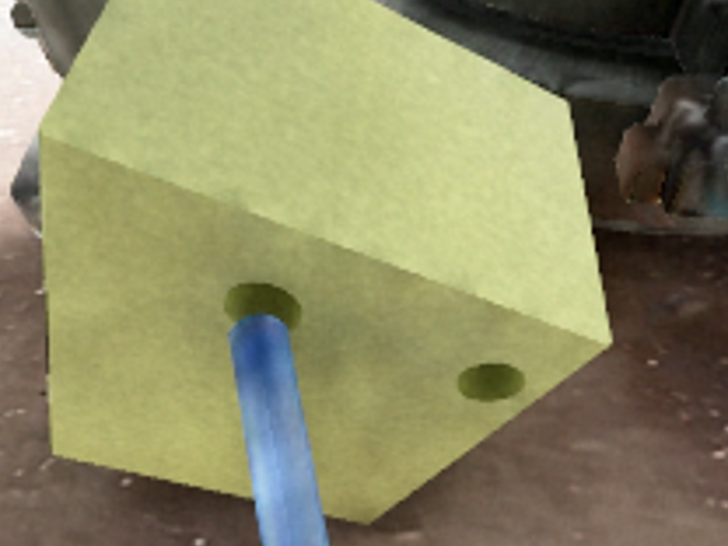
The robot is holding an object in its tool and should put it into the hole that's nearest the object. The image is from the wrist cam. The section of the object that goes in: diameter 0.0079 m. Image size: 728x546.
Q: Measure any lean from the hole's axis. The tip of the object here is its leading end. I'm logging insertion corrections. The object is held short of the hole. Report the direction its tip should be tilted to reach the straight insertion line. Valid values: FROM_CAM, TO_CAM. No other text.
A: FROM_CAM
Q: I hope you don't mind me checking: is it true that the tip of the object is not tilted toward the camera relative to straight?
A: No
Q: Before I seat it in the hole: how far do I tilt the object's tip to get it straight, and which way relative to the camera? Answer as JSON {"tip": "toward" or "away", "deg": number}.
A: {"tip": "away", "deg": 11.0}
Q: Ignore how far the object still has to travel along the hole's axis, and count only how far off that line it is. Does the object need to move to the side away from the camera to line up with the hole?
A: Yes
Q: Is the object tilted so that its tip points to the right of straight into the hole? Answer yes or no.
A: no
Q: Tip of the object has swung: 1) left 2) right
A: 1
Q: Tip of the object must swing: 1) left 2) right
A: 2
